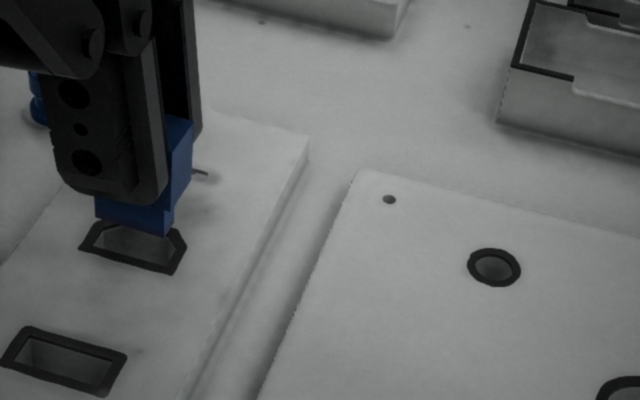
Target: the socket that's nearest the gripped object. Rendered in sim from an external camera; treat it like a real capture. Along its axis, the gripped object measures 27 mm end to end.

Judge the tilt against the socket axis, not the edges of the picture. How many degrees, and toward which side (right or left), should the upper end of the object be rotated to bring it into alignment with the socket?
2° to the left
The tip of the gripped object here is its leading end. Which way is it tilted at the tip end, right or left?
left
